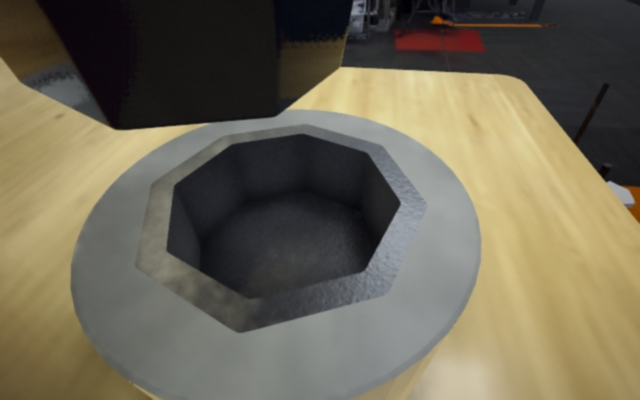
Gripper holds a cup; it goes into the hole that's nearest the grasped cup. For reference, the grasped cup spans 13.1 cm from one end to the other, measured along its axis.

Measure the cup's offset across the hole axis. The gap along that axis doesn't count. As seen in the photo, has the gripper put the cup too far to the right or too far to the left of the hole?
It has put it too far to the left.
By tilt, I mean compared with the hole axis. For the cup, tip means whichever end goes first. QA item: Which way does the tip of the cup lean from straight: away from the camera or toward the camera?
The tip leans 5° away from the camera.
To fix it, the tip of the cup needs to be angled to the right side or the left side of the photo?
It needs to be angled to the right side.
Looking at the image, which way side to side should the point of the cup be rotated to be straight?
Right
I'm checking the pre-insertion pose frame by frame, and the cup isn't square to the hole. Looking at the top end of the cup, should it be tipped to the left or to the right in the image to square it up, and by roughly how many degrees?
To the left, about 4°
